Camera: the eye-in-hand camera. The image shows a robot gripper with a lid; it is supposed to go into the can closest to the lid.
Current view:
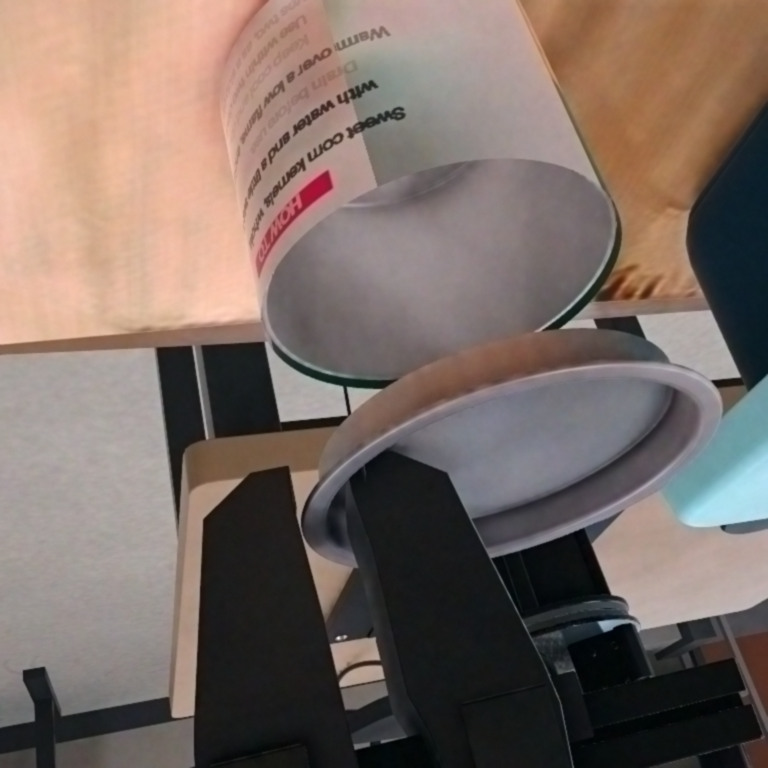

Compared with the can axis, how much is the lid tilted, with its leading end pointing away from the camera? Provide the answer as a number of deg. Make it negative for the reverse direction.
1
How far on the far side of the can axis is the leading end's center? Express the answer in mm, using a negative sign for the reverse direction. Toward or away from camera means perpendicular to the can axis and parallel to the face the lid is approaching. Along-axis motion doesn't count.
-4.9
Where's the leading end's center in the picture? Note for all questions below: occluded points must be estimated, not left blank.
(494, 435)
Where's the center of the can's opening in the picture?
(441, 283)
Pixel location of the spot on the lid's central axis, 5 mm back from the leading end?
(503, 463)
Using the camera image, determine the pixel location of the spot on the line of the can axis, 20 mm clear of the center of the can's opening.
(471, 378)
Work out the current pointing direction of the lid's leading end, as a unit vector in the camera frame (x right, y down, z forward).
[-0.23, -0.84, 0.49]
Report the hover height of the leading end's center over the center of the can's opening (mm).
33.3 mm
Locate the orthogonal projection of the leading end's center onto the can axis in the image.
(493, 448)
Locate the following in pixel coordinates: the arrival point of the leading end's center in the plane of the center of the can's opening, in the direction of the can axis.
(439, 267)
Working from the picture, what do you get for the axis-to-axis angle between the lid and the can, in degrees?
1°
